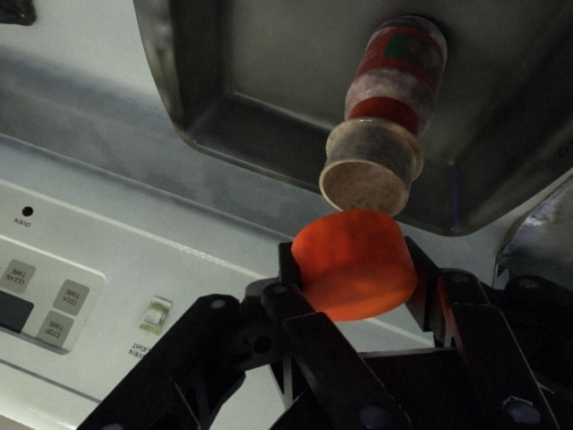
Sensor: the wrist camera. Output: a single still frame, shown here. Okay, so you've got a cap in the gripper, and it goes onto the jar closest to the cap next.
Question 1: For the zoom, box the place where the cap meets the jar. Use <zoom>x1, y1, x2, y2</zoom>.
<zoom>260, 90, 490, 320</zoom>
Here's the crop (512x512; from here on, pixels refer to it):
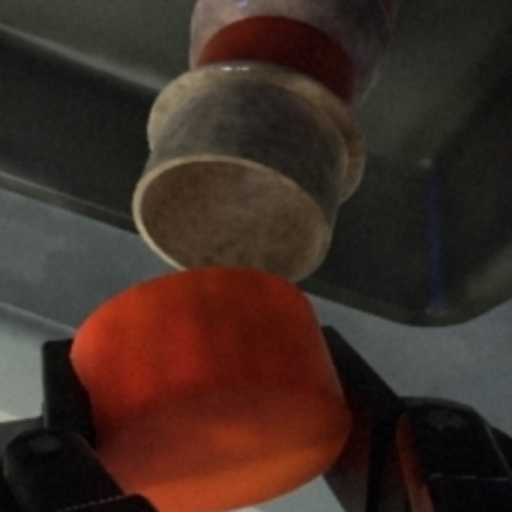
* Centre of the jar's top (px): (227, 228)
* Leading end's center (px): (192, 345)
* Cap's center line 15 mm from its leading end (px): (209, 418)
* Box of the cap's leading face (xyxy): [70, 265, 315, 410]
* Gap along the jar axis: 28.1 mm
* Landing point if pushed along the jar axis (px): (228, 228)
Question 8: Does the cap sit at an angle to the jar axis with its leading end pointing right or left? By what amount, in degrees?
24° left
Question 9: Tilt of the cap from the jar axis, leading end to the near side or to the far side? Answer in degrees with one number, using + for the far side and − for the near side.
+5
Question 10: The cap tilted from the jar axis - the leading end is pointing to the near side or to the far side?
Far side
